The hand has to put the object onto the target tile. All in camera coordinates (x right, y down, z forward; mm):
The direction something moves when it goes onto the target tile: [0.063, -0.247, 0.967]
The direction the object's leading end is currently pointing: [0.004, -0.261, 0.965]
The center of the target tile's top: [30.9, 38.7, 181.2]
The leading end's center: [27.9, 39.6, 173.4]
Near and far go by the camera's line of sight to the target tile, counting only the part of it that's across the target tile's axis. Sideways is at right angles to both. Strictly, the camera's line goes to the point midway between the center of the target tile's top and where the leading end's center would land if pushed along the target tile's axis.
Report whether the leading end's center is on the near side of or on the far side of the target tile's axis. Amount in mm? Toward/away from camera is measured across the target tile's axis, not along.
near side, 1.6 mm

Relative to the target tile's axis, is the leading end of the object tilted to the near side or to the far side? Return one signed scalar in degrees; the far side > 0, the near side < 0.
-2

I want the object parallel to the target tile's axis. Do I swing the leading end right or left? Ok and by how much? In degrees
right, 3 degrees
